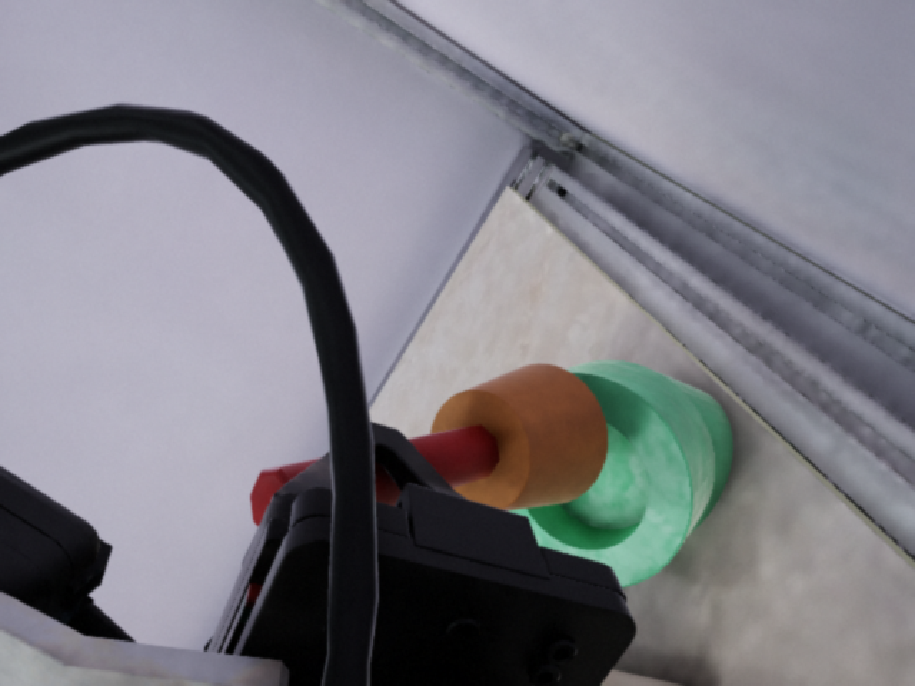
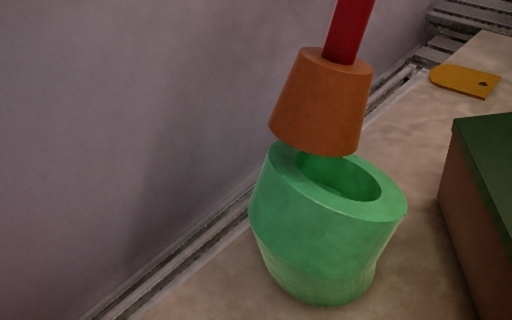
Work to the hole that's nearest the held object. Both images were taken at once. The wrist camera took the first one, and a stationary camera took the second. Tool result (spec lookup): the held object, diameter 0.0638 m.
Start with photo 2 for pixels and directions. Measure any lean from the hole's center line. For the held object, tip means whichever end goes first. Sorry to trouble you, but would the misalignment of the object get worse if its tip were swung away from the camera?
Yes

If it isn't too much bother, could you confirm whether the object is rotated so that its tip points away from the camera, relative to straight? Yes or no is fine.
Yes

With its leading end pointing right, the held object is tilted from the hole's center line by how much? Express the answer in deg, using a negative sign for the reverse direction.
4

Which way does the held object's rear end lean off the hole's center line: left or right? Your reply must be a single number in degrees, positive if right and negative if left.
-4

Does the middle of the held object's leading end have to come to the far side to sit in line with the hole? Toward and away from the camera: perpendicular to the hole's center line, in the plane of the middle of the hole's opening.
yes

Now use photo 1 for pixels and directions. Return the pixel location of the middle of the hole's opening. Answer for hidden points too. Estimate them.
[578, 481]

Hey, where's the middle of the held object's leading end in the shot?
[542, 433]

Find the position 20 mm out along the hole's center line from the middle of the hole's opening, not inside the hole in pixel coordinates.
[562, 494]

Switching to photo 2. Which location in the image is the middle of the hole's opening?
[337, 173]

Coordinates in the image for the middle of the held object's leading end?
[312, 132]

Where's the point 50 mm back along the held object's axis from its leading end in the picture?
[335, 62]

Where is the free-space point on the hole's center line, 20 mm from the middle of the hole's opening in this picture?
[349, 149]

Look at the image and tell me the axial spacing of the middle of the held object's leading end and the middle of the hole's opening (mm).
24.9 mm

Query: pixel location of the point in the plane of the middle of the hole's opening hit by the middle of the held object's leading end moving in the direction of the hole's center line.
[299, 162]

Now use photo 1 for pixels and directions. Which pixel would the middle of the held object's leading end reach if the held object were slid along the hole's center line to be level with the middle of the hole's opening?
[563, 422]

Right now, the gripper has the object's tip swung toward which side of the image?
Right

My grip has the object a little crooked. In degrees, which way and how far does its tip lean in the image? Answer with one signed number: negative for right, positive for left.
-5°

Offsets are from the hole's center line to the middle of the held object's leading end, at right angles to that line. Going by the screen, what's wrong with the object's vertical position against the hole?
It's high

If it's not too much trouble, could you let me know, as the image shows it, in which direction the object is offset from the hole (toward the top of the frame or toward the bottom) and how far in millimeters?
Toward the top of the frame, 28.4 mm

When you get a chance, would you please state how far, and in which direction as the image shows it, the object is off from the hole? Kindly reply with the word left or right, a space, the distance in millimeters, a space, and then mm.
left 8.5 mm

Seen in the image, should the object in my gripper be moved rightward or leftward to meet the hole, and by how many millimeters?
Rightward, 8.5 mm
